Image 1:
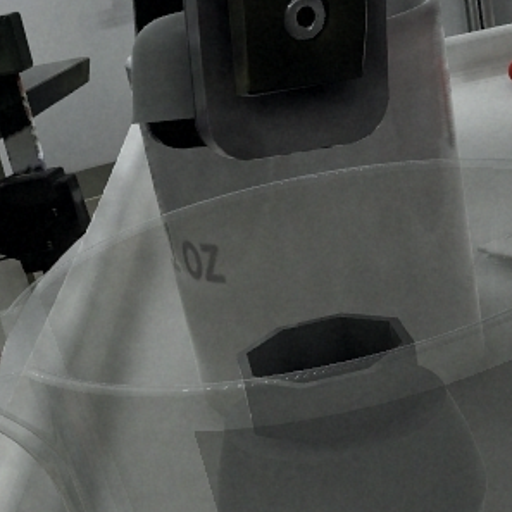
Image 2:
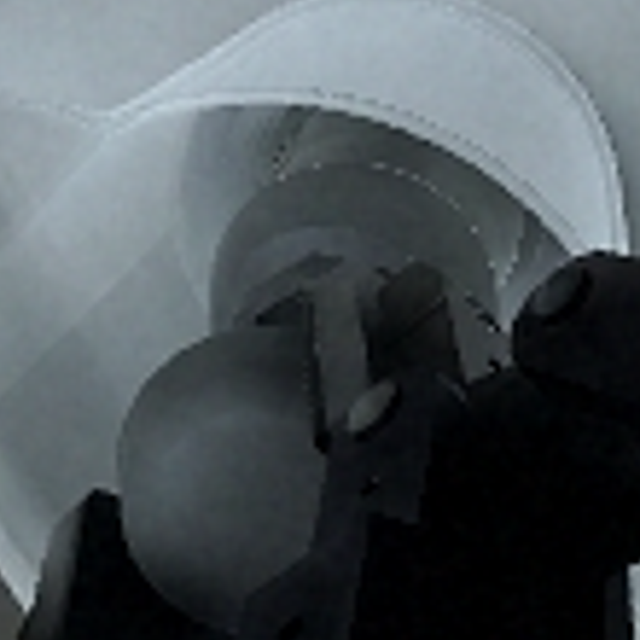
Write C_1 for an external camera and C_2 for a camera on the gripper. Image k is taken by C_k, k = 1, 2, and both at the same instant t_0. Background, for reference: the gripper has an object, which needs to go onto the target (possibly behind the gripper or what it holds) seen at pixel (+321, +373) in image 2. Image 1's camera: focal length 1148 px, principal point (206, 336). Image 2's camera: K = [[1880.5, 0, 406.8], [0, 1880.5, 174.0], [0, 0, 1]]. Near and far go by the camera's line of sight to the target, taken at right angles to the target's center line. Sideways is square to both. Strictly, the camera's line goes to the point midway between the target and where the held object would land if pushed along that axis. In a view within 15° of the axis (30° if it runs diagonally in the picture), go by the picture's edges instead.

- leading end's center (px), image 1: (250, 111)
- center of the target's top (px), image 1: (323, 347)
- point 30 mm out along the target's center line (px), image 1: (281, 134)
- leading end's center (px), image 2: (268, 465)
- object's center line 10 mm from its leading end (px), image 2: (267, 512)
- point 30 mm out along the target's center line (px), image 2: (268, 488)
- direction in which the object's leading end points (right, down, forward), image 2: [-0.06, -0.31, 0.95]
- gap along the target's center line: 33.2 mm
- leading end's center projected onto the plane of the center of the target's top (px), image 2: (327, 340)
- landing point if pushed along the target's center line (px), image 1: (297, 345)
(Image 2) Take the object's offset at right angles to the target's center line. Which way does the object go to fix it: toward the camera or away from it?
Away from the camera, 4.3 mm.
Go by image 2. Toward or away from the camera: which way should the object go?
Away from the camera
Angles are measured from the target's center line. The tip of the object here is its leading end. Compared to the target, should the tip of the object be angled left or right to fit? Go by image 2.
Right.
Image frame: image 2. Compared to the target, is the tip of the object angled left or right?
Left.
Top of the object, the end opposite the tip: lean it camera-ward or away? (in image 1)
Camera-ward
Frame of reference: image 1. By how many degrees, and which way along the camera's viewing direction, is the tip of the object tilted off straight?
10° toward the camera
